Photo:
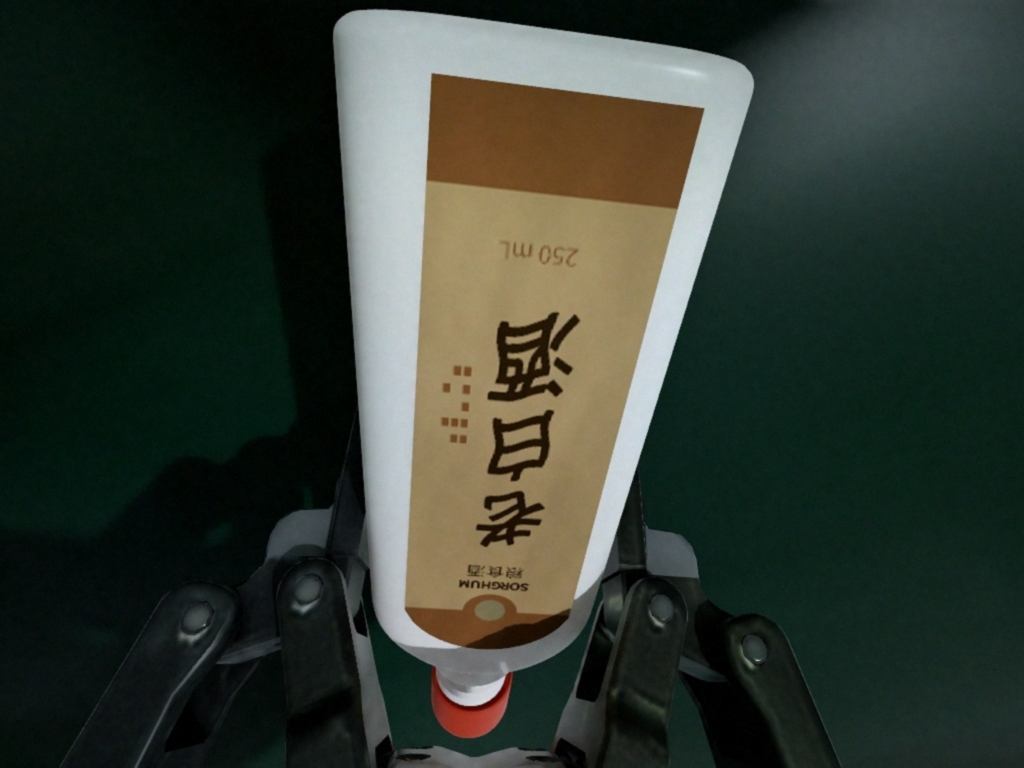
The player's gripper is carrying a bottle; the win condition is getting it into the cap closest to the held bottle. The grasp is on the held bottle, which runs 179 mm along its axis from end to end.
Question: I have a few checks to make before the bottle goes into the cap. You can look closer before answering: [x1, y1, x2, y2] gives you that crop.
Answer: [270, 418, 620, 768]
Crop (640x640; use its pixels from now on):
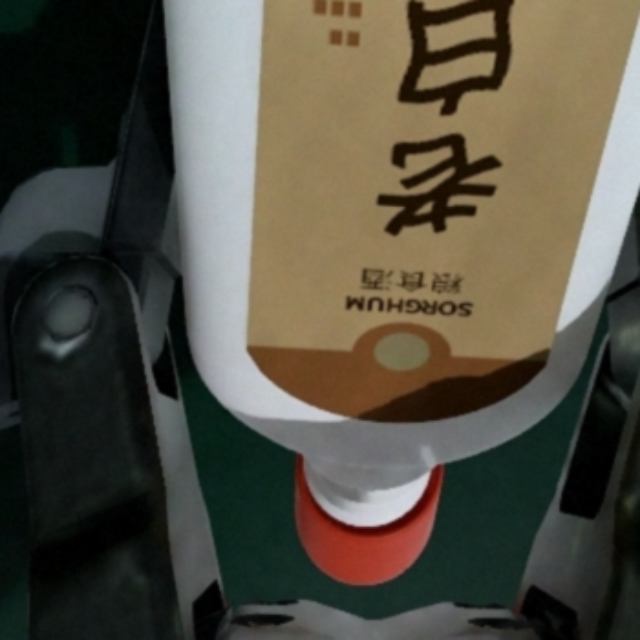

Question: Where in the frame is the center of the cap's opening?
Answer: (370, 459)

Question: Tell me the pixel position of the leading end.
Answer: (367, 462)

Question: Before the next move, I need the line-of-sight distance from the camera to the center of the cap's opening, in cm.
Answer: 19.6 cm

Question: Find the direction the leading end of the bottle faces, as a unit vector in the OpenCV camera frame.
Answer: [-0.11, 0.86, 0.50]

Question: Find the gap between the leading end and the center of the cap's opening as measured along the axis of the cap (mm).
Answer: 3 mm

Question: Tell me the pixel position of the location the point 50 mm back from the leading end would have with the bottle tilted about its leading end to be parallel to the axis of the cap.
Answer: (387, 286)

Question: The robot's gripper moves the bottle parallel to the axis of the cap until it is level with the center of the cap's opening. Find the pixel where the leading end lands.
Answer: (366, 471)

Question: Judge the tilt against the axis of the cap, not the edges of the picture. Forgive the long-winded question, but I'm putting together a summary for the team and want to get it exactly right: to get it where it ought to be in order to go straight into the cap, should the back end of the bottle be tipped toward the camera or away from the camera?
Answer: Away

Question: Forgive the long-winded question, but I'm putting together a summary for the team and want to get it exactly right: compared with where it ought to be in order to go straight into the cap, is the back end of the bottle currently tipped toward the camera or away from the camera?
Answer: Toward

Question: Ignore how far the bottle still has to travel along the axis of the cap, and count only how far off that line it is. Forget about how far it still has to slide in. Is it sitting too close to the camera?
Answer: Yes

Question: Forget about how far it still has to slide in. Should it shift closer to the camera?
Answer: No
